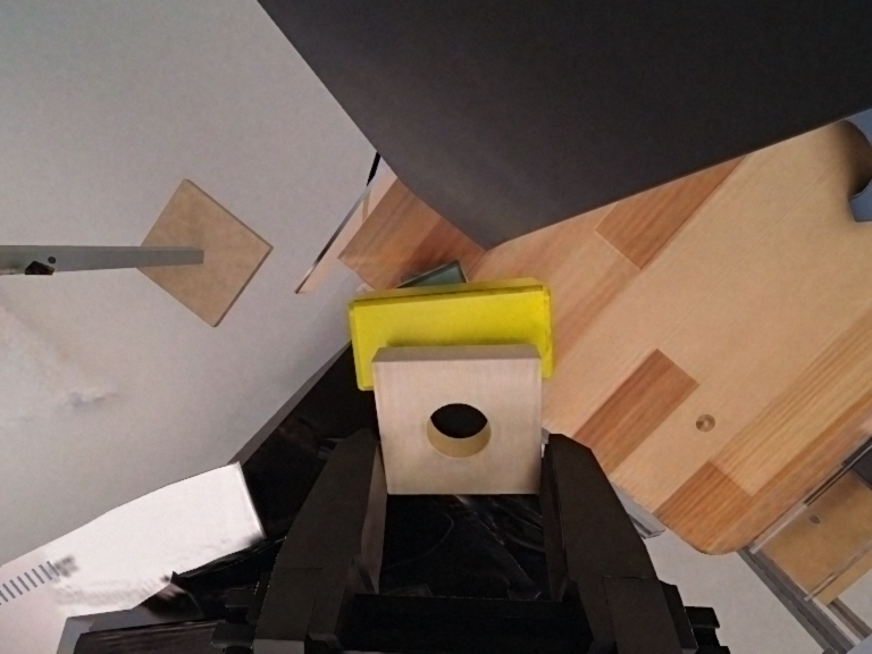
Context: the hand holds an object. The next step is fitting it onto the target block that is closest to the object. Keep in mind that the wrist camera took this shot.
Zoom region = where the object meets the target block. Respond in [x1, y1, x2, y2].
[240, 190, 680, 630]
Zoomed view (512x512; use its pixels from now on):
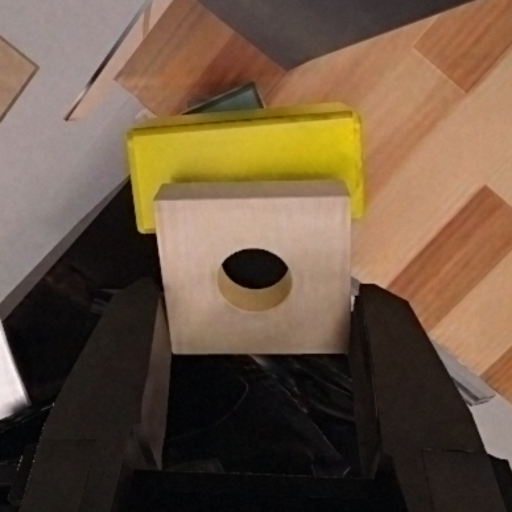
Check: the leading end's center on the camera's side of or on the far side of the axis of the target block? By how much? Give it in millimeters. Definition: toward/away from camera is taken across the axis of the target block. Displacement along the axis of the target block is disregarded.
19.6 mm to the far side
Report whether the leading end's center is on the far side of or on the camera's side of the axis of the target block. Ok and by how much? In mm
19.6 mm to the far side
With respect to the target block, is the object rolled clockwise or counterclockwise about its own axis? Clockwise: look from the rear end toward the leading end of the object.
Clockwise
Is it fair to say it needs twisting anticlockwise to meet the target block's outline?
Yes
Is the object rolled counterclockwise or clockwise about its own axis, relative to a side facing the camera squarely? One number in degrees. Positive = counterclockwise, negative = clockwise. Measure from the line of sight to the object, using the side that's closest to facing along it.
+5
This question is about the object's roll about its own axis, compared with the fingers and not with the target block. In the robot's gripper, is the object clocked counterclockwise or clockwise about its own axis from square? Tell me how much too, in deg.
1 degree counterclockwise
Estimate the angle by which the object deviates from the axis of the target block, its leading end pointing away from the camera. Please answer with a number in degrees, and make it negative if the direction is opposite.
-9
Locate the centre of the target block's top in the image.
(245, 174)
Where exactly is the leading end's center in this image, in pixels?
(256, 257)
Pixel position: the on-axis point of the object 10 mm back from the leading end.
(255, 279)
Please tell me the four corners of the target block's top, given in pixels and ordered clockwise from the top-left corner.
(123, 130), (360, 109), (366, 219), (137, 235)
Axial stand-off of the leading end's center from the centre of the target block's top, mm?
Can't tell exactly from nearly end-on: about 0 to 13 mm. A look from the side would settle it.
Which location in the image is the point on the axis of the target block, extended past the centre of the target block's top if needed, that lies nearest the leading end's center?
(244, 180)
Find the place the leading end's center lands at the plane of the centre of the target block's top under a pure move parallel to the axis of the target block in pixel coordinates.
(256, 249)
